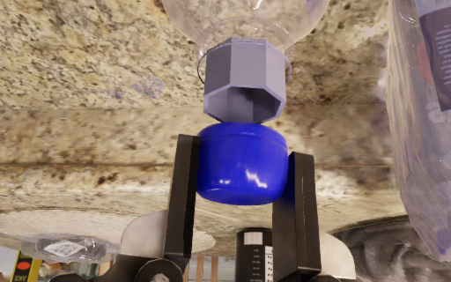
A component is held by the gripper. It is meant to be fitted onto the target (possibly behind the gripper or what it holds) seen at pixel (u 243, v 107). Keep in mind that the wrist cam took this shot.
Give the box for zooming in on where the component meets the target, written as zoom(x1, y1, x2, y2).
zoom(170, 40, 340, 210)
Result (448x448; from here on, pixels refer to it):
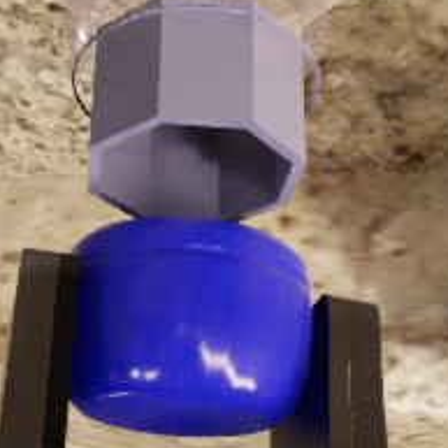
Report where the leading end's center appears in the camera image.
[187, 262]
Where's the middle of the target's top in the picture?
[192, 177]
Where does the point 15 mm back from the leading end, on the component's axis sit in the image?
[180, 374]
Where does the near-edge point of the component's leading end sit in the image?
[188, 212]
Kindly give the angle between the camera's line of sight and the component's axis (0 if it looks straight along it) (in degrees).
69
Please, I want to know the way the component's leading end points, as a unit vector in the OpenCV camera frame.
[0.08, -0.93, 0.36]
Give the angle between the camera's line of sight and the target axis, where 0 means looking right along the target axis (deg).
60
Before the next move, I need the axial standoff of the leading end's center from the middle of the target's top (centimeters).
0.40
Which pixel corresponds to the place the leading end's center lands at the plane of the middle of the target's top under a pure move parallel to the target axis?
[188, 235]
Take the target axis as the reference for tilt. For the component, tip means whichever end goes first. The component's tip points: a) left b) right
b
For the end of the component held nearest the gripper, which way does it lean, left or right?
left
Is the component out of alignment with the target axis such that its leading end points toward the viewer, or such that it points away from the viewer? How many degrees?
4° toward
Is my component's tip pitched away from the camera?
No.
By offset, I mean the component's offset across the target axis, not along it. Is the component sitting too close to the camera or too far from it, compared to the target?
Too far
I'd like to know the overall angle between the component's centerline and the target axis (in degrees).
5
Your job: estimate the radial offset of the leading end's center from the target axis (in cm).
1.49
